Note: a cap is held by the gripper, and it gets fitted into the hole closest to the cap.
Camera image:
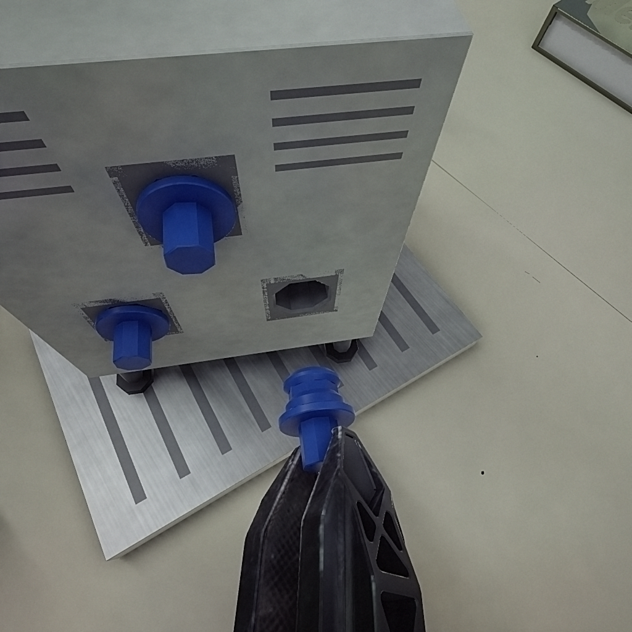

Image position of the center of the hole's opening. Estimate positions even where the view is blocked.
[302, 297]

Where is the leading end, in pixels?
[310, 377]

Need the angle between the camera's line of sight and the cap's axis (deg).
64°

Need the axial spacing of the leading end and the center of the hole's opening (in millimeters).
29.6 mm

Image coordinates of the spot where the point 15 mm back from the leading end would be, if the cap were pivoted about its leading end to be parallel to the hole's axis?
[319, 423]

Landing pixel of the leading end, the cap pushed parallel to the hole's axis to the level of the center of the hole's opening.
[296, 297]

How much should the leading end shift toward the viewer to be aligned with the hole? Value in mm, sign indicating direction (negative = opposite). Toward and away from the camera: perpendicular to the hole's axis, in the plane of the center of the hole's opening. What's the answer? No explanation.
-0.7

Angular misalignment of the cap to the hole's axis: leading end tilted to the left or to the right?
Right

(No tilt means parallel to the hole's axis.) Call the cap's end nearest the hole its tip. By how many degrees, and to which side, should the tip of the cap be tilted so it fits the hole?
2° to the left

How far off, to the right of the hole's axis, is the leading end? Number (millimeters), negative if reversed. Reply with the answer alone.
-2.0

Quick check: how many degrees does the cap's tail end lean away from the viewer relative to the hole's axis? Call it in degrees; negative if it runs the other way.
-6

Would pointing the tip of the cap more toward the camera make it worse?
No
